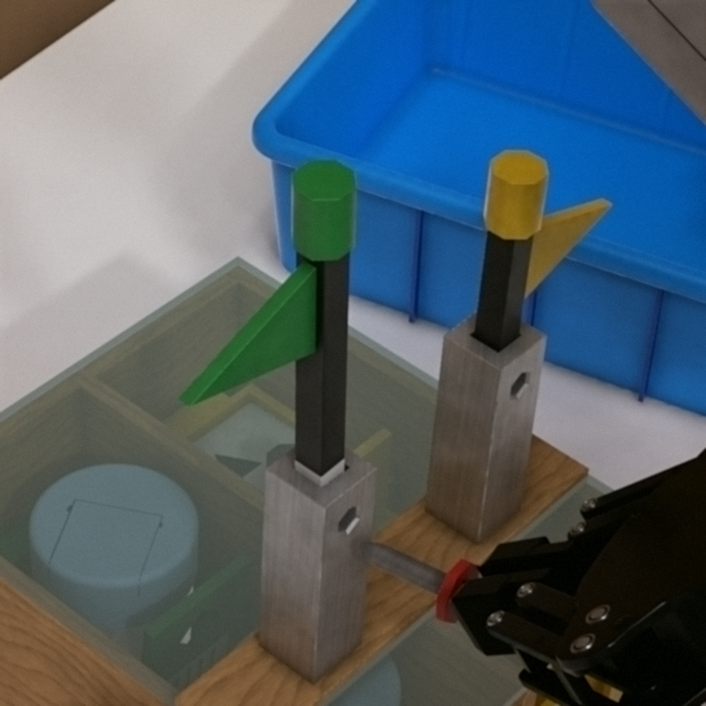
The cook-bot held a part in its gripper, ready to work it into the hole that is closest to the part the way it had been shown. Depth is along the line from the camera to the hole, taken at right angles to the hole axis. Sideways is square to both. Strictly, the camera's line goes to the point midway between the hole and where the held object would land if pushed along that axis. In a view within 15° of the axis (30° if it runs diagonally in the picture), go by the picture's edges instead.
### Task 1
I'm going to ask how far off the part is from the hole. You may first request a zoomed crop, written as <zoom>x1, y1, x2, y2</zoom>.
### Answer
<zoom>290, 480, 440, 630</zoom>
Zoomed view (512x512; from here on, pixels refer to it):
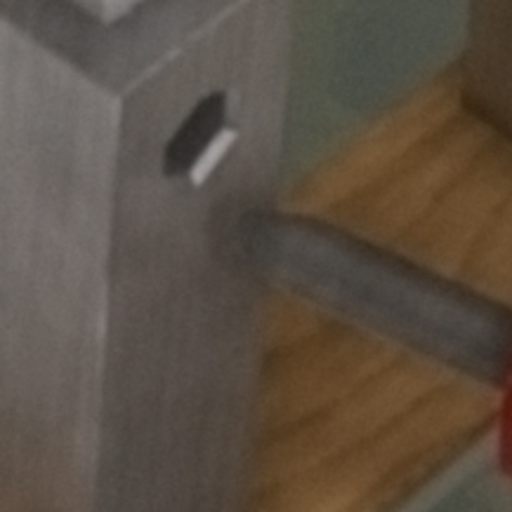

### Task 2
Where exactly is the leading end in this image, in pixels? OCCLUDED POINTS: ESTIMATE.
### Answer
[243, 227]

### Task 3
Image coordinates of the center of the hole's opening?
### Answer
[200, 139]

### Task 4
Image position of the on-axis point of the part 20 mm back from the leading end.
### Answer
[473, 334]

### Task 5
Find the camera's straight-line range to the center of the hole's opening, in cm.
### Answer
55.9 cm

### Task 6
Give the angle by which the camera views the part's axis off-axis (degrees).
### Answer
67 degrees

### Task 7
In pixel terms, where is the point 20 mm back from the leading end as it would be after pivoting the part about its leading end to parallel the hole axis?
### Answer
[450, 368]

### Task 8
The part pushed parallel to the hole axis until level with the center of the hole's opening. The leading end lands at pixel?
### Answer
[195, 195]

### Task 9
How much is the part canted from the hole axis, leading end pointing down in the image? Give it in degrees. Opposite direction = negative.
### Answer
9

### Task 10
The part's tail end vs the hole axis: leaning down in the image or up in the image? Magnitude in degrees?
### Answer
up, 9 degrees

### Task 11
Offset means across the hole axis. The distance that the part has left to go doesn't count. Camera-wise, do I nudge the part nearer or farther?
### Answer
nearer

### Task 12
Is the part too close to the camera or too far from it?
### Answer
Too far
